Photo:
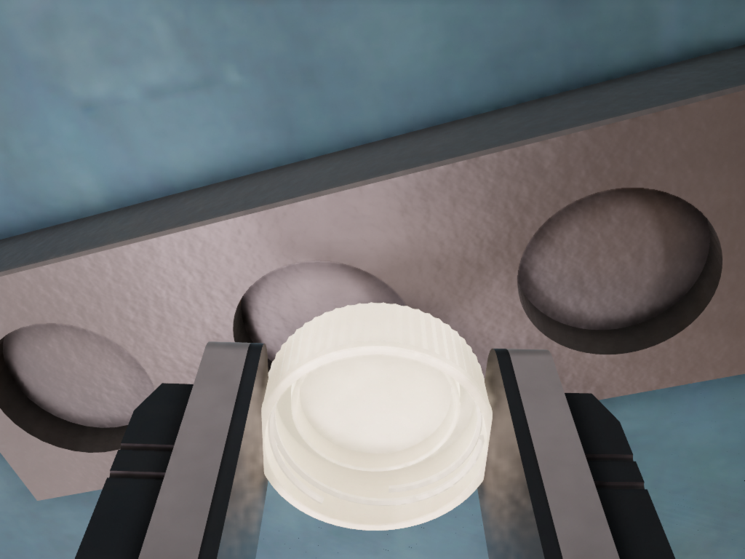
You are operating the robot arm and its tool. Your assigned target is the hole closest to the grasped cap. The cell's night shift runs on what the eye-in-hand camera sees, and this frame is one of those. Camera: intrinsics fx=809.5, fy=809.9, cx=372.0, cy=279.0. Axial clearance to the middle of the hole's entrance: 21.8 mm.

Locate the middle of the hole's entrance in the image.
(324, 338)
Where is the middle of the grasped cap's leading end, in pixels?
(375, 390)
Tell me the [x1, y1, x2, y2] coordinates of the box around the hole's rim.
[233, 261, 416, 407]
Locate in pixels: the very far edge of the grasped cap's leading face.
(363, 470)
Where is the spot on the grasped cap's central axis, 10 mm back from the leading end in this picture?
(375, 440)
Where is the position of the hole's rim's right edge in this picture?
(415, 350)
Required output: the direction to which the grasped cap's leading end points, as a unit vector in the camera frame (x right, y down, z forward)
[0.00, -0.51, 0.86]
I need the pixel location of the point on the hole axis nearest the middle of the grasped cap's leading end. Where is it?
(307, 433)
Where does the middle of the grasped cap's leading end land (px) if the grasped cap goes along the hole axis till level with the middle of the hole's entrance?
(383, 297)
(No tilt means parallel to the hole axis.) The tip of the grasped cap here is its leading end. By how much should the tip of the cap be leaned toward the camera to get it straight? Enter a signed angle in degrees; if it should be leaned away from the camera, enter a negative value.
4°
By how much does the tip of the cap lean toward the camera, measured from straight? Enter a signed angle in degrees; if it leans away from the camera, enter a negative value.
-4°
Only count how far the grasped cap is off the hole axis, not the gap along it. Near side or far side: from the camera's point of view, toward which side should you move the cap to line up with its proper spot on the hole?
Far side
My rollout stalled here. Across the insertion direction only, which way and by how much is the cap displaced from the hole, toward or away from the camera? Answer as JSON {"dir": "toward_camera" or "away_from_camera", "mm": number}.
{"dir": "toward_camera", "mm": 9.7}
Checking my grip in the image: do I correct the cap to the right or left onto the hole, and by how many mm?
Left, 8.5 mm
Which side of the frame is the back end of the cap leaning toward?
Right
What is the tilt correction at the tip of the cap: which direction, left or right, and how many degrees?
Right, 3°
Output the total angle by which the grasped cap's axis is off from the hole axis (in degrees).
5
